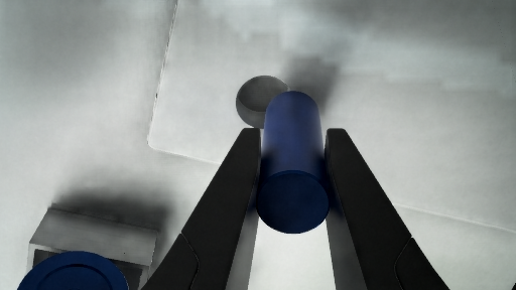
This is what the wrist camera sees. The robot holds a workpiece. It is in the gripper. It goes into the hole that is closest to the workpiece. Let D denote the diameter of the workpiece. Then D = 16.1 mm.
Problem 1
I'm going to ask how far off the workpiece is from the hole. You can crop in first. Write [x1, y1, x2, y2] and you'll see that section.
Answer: [240, 20, 440, 220]
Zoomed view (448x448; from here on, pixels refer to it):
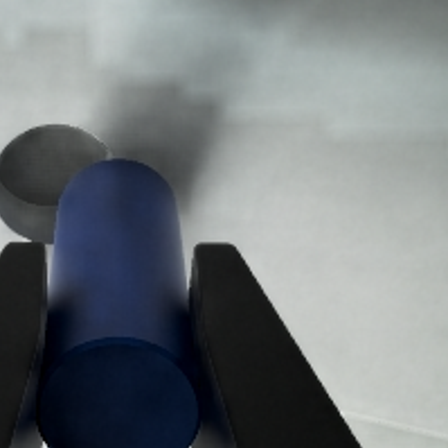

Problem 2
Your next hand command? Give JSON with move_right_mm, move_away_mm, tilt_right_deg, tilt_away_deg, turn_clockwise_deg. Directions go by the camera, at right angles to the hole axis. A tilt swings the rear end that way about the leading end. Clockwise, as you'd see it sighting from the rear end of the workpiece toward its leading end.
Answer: {"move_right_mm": -7.3, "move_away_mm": -5.4, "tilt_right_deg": 6, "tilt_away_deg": 1, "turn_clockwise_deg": 0}

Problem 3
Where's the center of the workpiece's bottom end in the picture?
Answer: [117, 215]

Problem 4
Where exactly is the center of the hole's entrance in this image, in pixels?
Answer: [55, 185]

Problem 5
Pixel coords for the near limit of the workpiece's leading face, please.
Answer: [105, 158]

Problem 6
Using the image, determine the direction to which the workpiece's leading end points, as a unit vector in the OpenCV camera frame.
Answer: [0.06, -0.44, 0.90]

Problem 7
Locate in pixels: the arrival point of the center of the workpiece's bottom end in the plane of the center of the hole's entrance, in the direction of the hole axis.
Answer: [116, 209]

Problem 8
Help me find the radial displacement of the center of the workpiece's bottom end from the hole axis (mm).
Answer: 9.0
